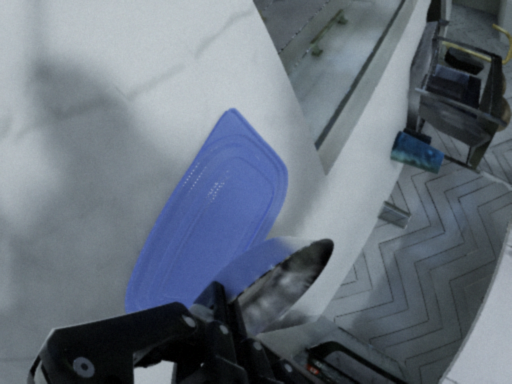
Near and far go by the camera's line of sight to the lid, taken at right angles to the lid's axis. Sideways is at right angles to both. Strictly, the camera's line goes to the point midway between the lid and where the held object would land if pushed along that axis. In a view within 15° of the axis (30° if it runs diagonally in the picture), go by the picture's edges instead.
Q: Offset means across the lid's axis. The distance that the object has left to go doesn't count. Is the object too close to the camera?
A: No.
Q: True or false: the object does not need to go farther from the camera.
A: True
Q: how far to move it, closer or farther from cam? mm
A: closer, 26.0 mm
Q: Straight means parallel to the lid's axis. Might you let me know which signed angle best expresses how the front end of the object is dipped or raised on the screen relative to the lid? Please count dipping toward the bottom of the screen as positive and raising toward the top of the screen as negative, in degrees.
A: -11°
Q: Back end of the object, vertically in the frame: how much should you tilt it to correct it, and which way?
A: 11°, up
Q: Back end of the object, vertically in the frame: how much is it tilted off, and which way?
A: 11°, down
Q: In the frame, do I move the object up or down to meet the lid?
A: up
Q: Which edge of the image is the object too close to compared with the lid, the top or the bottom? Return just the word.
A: bottom
